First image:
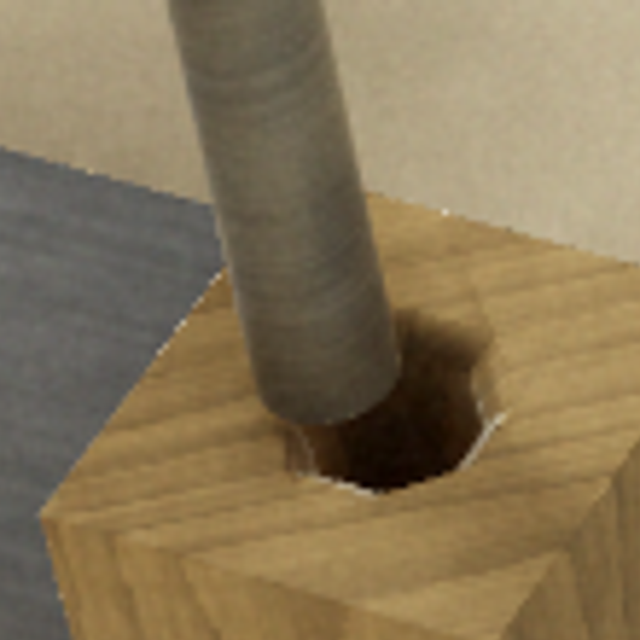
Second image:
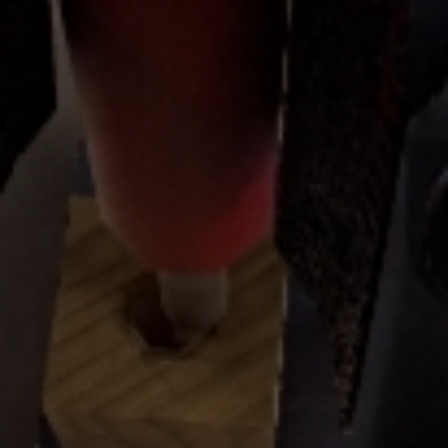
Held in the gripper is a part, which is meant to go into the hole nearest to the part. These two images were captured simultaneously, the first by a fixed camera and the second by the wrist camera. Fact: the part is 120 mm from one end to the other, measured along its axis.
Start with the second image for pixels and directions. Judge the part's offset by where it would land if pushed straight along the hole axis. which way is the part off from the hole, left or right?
right
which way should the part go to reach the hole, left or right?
left
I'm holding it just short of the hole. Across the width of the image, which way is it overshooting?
To the right.
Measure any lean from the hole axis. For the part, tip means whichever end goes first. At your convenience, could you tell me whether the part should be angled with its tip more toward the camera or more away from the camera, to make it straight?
Toward
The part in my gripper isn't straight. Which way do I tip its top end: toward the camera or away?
Away from the camera.
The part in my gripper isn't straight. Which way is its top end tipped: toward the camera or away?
Toward the camera.
